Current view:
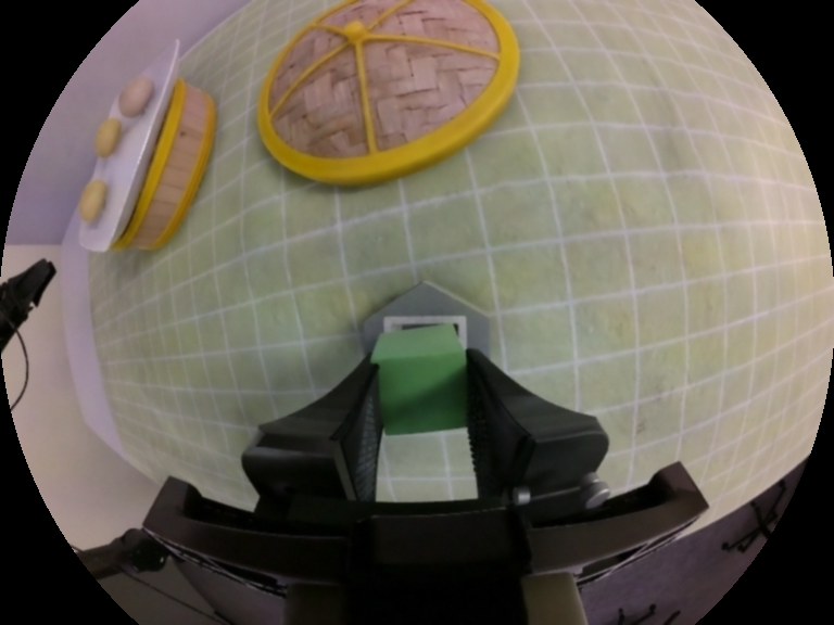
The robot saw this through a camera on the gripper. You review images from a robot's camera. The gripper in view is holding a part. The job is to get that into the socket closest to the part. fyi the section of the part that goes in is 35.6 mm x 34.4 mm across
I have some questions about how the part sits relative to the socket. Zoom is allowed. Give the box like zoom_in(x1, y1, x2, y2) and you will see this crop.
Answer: zoom_in(350, 290, 500, 440)
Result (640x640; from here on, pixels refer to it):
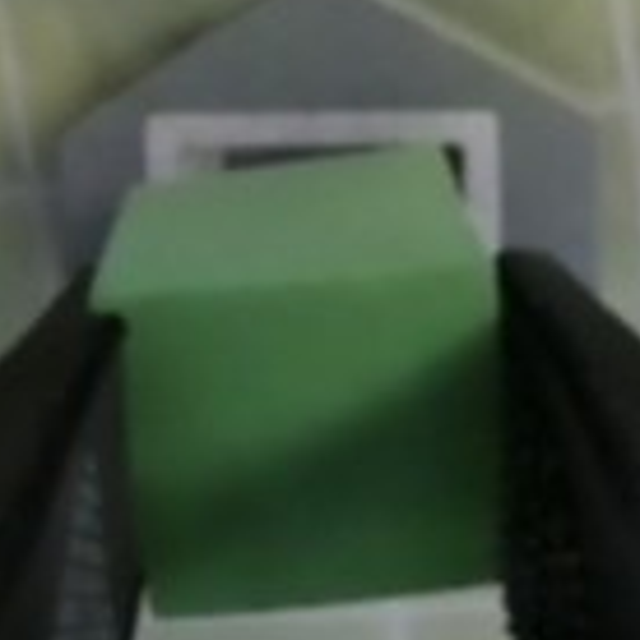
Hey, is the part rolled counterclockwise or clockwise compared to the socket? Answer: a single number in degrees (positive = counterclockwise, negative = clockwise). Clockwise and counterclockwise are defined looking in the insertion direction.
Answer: 5
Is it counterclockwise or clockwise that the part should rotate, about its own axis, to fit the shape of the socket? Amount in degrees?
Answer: clockwise, 5°
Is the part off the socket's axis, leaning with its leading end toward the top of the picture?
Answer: yes
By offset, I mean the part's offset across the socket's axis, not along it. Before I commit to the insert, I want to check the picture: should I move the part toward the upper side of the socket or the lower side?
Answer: Move it toward the lower side in the picture.
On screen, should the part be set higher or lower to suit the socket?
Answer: lower
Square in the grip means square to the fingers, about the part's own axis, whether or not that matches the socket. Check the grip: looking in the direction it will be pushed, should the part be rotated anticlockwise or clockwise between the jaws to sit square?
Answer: It should be rotated clockwise between the jaws.
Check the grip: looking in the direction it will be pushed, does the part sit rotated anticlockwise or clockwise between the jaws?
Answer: It sits rotated anticlockwise between the jaws.
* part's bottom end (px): [302, 303]
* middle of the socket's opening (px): [320, 285]
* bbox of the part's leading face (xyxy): [123, 138, 468, 448]
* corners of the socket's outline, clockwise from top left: [171, 145], [466, 142], [469, 422], [187, 412]
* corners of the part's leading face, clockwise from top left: [123, 181], [440, 138], [468, 410], [175, 448]
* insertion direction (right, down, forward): [0.22, -0.10, 0.97]
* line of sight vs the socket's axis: 18°
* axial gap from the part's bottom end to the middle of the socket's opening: 16.3 mm
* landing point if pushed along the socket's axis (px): [329, 270]
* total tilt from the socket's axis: 16°
